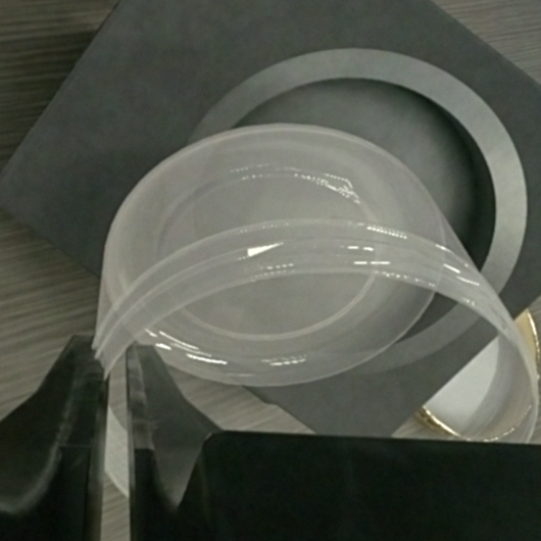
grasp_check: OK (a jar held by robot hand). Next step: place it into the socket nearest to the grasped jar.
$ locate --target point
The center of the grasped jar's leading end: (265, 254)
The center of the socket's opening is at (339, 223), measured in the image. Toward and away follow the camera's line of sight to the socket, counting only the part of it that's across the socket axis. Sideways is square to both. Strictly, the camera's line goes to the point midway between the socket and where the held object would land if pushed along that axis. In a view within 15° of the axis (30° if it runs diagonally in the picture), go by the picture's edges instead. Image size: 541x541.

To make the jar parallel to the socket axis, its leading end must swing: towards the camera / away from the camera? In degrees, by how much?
16 degrees away
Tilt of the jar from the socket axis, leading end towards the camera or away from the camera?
towards
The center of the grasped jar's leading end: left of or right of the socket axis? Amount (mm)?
21 mm left
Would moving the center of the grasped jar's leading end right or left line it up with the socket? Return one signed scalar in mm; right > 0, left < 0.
21
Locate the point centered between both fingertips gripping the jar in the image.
(116, 336)
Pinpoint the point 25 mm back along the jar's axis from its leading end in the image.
(281, 327)
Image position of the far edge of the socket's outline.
(389, 345)
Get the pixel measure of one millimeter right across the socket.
3.7
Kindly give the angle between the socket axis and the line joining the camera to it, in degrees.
24
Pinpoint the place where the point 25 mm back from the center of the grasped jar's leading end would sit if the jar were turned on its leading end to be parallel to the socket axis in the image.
(277, 300)
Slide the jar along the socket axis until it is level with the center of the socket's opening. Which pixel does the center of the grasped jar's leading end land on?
(258, 223)
